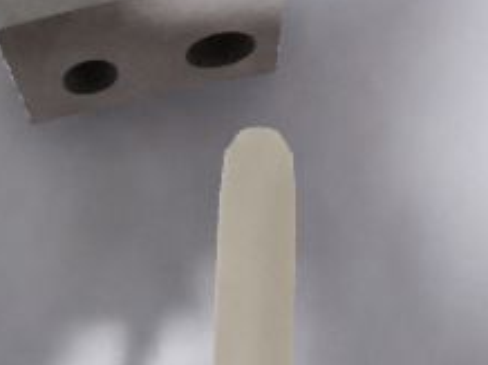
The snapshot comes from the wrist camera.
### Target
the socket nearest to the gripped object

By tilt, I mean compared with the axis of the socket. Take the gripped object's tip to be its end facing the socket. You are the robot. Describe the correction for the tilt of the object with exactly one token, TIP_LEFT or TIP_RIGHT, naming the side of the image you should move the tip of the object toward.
TIP_LEFT
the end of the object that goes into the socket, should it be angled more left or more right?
left
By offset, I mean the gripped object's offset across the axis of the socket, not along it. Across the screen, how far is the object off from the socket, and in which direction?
2 mm to the right
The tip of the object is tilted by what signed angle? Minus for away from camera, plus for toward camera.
-3°
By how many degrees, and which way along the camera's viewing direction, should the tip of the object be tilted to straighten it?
3° toward the camera
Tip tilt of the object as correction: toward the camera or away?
As correction, the tip should be tilted 3° toward the camera.
